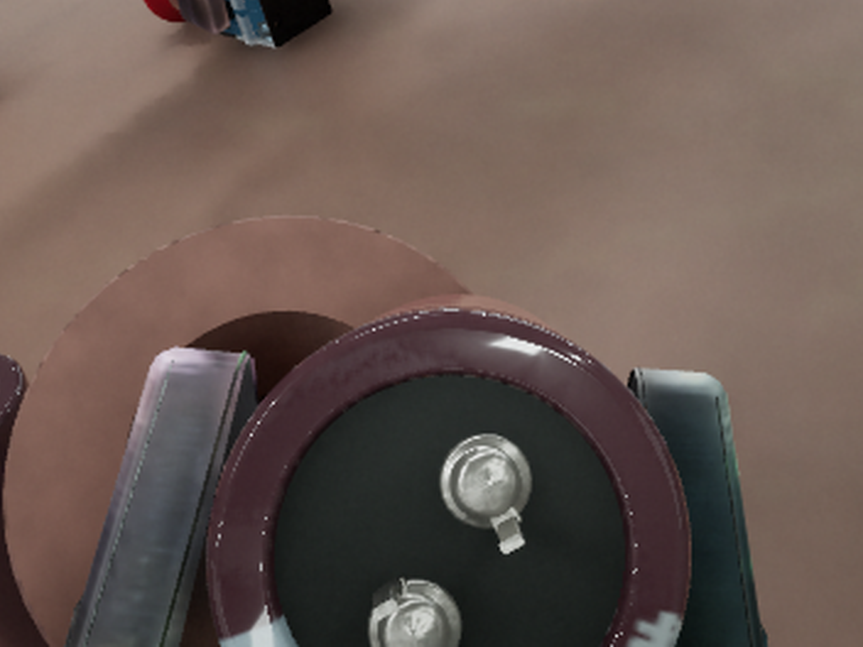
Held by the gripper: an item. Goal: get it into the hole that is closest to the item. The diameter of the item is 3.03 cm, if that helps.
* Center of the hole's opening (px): x=275, y=449
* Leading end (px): x=458, y=442
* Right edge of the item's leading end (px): x=605, y=446
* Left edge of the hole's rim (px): x=125, y=447
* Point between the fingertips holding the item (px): x=458, y=434
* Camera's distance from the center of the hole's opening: 12.6 cm
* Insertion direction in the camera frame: [-0.07, 0.46, 0.88]
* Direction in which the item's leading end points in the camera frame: [-0.03, 0.08, 1.00]
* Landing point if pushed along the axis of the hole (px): x=455, y=462
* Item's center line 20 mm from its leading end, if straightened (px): x=465, y=385

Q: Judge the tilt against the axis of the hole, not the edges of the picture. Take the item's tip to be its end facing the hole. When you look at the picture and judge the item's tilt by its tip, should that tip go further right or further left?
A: The tip should go further left.

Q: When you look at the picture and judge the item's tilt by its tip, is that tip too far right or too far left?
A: The tip is too far right.

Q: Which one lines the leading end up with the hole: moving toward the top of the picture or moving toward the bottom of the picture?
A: Up

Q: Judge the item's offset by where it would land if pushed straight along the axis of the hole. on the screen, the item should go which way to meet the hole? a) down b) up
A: b

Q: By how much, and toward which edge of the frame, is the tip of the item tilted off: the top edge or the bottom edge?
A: 22.7° toward the top edge
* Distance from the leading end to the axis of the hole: 20 mm
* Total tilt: 22.7 degrees
